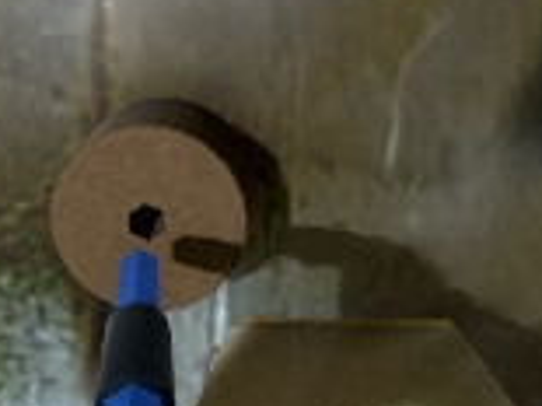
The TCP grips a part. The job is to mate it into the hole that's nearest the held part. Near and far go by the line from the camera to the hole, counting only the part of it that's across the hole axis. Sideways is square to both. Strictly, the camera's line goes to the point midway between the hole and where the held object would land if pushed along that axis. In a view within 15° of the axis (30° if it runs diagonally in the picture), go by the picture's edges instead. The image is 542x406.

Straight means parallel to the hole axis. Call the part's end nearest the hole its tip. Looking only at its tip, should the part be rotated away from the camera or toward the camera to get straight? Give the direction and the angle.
Toward the camera, 9.6°

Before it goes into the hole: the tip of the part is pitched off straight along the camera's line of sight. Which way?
Away from the lens

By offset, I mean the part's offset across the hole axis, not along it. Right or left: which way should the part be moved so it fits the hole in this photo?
left

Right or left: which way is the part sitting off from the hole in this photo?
right

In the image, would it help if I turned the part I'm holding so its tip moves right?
Yes
